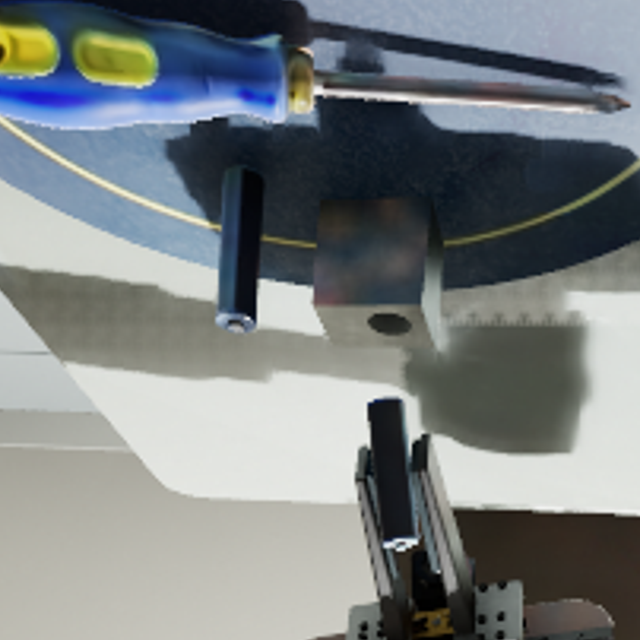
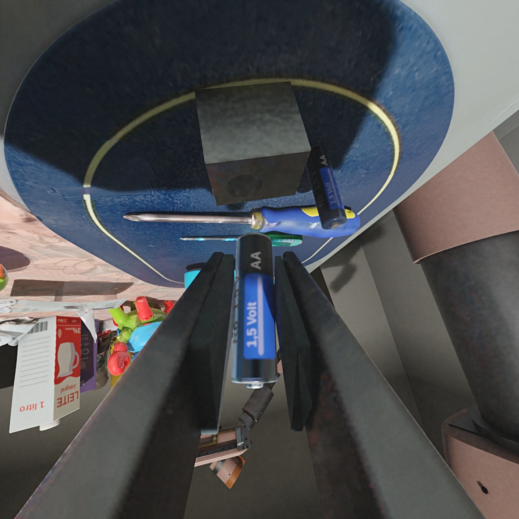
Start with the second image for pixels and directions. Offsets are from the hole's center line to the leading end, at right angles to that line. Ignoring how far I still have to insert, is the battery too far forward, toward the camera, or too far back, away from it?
It's too far forward.

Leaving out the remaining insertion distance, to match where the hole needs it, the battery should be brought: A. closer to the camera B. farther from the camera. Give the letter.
B

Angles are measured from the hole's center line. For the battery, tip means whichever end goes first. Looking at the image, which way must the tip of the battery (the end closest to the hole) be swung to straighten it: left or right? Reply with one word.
left

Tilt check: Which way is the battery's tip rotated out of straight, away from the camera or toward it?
The tip is rotated 10° away from the camera.

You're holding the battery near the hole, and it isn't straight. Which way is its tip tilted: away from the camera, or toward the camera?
away

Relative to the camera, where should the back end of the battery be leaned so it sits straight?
Away from the camera
